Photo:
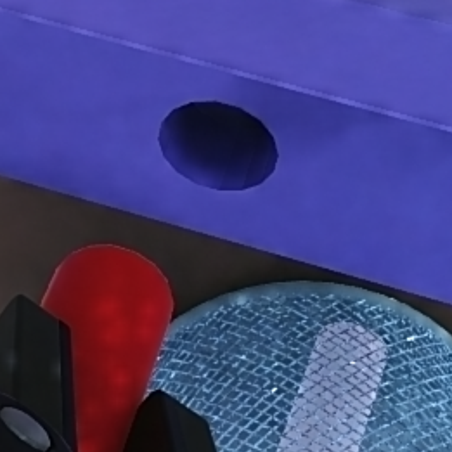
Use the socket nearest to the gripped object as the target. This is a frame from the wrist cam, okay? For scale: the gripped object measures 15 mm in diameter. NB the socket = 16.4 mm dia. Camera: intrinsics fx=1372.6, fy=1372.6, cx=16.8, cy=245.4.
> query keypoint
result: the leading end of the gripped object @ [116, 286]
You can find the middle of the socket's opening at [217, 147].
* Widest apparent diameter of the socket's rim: 123 px
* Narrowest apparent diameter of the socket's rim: 85 px
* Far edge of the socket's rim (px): [202, 187]
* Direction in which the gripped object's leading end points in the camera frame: [0.31, -0.63, 0.71]
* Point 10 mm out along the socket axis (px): [200, 198]
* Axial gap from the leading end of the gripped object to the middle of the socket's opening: 30.0 mm
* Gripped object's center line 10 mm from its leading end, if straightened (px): [93, 348]
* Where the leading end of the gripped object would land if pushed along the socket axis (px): [176, 125]
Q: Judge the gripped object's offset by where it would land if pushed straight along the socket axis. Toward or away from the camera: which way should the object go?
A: Away from the camera
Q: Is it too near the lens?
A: Yes
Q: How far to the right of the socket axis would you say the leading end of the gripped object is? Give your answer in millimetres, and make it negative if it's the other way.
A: -6.3
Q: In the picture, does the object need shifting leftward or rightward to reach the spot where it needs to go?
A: It needs shifting rightward.
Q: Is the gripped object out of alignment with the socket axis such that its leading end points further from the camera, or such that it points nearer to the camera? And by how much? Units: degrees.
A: 7° further
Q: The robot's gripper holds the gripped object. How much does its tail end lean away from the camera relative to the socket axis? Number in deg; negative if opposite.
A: -7
